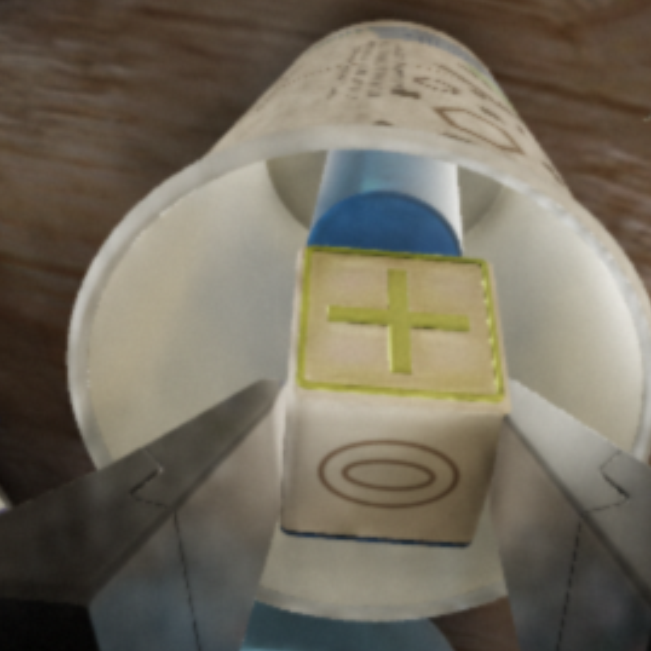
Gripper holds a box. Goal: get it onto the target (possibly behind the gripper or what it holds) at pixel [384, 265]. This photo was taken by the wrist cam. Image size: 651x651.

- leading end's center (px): (386, 324)
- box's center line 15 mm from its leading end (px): (385, 392)
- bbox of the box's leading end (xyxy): [290, 237, 494, 400]
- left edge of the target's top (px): (303, 259)
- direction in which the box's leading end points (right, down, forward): [0.08, -0.63, 0.77]
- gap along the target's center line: 28.0 mm
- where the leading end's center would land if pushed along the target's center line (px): (392, 243)
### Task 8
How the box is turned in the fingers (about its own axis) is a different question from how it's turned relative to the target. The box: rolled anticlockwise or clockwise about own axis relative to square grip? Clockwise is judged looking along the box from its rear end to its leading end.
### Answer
clockwise
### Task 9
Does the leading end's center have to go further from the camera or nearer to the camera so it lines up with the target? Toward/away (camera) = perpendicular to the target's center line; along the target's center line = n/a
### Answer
further
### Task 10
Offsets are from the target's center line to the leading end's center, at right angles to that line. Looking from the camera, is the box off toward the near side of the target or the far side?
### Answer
Near side
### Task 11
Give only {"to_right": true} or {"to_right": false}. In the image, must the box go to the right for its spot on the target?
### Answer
{"to_right": false}
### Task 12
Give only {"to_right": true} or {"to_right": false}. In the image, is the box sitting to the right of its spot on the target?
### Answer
{"to_right": true}
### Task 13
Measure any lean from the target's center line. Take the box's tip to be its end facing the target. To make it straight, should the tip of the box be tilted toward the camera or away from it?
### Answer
The tip should be tilted 10° away from the camera.
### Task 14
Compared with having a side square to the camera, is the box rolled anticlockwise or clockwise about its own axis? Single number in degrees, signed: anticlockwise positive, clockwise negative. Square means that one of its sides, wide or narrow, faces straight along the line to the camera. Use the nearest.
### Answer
-5
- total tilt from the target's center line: 10 degrees
